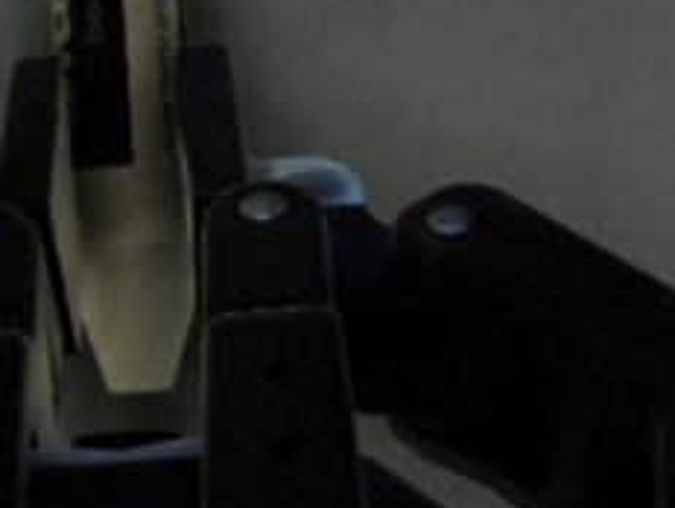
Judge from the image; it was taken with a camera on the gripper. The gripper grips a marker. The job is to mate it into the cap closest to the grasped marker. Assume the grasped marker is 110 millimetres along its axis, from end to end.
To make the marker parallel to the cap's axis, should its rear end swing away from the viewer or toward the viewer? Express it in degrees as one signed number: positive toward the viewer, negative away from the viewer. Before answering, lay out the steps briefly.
Leading end at (140, 389)
50 mm back along its center line: (119, 7)
If it were straight, that would be at (121, 7)
The difference has a component of 0.5 px away from the viewer
At about 1.34 px/mm, that's 0.5 / 1.34 = 0.4 mm
Its rear end leans asin(0.4 / 50) = 0° that way
Final answer: 0
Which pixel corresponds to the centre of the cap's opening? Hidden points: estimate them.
(127, 440)
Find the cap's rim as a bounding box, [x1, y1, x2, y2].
[71, 433, 182, 447]
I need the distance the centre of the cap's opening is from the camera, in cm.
19.0 cm
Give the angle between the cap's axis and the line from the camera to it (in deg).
83
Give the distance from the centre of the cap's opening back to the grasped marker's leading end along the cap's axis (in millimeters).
6.8
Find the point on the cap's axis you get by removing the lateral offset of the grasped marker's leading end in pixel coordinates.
(126, 388)
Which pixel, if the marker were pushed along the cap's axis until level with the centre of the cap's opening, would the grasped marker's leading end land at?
(142, 441)
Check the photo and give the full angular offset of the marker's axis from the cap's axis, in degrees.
1
